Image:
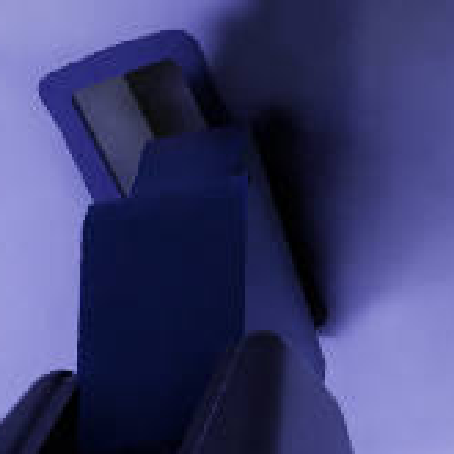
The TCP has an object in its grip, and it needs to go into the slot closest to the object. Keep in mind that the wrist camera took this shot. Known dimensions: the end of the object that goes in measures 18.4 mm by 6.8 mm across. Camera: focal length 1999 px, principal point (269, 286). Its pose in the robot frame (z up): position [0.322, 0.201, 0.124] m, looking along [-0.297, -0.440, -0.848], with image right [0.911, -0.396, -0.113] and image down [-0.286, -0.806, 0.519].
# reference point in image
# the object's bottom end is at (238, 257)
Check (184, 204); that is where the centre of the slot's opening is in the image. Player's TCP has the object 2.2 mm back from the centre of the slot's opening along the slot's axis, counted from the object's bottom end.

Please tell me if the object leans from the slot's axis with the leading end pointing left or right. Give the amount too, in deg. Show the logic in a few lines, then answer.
Leading end at (238, 257)
10 mm back along its center line: (218, 346)
If it were straight, that would be at (216, 343)
The difference has a component of 2.7 px right
At about 17.04 px/mm, that's 2.7 / 17.04 = 0.2 mm
Its back end leans asin(0.2 / 10) = 1° that way, so its leading end points left
=> 1° left
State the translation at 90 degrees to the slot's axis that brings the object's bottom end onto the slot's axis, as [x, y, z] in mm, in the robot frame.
[-2.4, 3.6, 0.0]
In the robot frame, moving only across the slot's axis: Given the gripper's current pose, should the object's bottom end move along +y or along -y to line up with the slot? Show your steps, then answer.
Move right ≈ -4.1 mm, along [0.79, -0.61, 0.00]
Move farther from the camera ≈ -1.3 mm, along [-0.61, -0.79, 0.00]
y: -4.1 × -0.61 + -1.3 × -0.79 = 3.5 mm
=> +y
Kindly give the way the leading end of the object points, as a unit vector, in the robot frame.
[0.00, 0.03, -1.00]
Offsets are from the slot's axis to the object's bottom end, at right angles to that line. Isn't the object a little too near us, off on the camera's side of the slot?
No
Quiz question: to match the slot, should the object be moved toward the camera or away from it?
Toward it
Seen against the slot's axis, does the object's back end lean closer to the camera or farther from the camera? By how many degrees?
1° farther
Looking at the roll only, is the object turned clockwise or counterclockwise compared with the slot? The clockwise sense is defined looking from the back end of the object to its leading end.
clockwise
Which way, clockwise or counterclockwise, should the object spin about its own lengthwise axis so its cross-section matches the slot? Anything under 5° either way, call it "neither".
counterclockwise
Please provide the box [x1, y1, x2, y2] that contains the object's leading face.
[143, 120, 326, 382]
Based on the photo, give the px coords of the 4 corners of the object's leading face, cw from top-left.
(143, 141), (248, 120), (326, 365), (228, 382)
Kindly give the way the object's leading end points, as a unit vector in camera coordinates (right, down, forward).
[0.10, -0.54, 0.84]
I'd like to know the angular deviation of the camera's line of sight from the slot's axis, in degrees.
30
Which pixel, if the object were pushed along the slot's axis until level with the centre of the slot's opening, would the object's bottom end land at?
(242, 239)
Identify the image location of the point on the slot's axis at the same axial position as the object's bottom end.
(179, 221)
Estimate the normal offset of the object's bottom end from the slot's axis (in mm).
4.3
